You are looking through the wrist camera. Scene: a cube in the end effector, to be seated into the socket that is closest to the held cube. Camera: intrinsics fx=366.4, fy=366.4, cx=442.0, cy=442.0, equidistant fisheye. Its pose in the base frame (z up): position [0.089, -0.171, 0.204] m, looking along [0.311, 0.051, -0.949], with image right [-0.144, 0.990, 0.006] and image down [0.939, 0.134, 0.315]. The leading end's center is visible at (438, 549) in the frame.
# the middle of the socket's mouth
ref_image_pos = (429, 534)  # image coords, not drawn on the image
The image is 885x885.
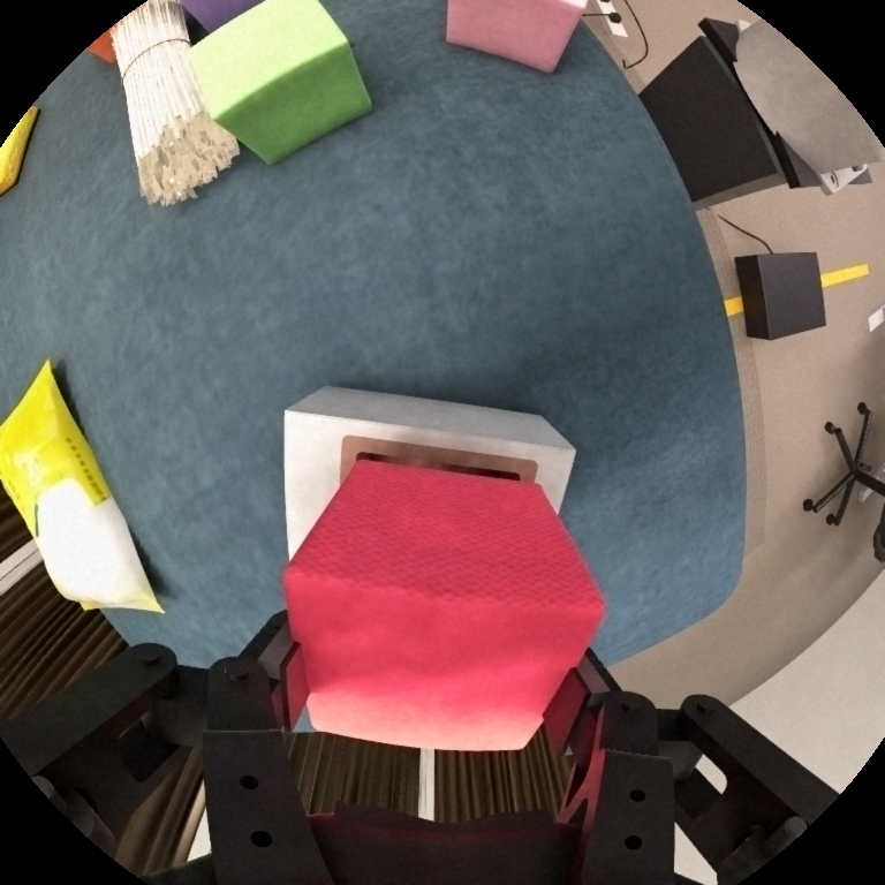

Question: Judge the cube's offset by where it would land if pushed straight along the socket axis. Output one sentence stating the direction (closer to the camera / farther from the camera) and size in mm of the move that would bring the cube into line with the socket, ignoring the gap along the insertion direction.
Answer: Move it 5.9 mm farther from the camera.
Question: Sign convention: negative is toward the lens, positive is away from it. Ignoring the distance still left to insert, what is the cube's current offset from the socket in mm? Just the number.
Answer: -5.9
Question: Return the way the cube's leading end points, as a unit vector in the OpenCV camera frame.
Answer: [0.01, -0.30, 0.95]
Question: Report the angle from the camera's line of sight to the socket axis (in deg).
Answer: 32.8 degrees
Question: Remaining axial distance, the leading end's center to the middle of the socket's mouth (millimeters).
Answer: 20.0 mm
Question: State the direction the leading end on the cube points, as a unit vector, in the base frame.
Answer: [0.02, 0.02, -1.00]
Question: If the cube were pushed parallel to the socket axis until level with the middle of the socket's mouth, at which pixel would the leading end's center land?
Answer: (438, 523)
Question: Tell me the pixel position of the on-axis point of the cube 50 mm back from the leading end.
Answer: (434, 641)
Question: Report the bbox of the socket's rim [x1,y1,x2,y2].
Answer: [350, 450, 522, 598]
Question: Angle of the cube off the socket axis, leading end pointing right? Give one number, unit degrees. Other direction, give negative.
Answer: 1.0
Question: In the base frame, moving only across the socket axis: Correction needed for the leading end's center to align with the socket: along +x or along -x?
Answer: +x
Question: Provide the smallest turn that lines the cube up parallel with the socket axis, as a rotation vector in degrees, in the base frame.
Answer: [-1, 1, 0]
